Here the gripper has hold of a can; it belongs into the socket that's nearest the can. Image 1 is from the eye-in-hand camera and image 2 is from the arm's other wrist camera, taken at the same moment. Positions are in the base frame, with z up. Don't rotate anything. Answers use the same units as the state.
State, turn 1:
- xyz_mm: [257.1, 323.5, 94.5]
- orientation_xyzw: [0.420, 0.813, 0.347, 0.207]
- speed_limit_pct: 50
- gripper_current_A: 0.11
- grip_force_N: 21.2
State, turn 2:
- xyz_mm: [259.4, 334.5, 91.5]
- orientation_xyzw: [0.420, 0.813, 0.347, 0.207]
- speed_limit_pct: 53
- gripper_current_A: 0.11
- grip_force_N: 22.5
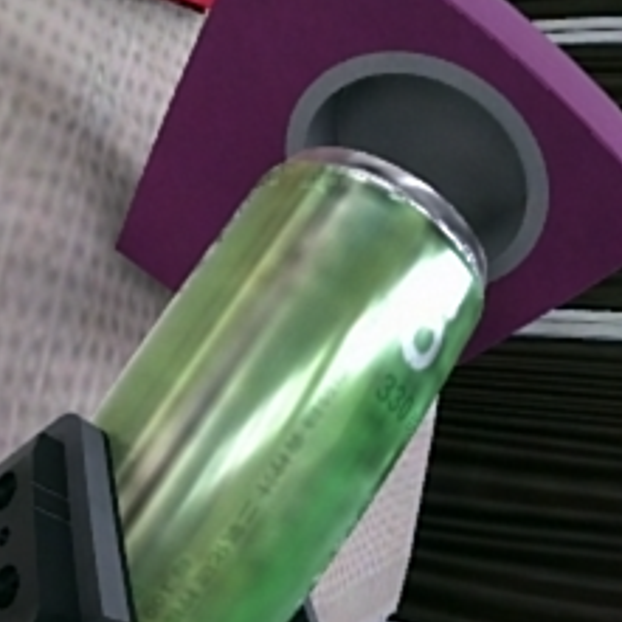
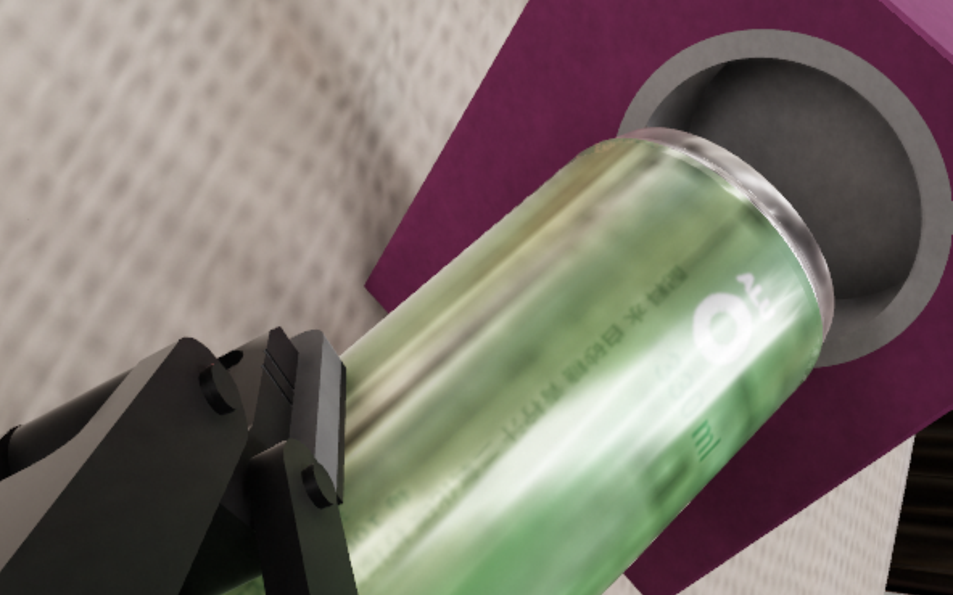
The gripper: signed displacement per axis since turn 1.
[2.3, 11.0, -3.0]
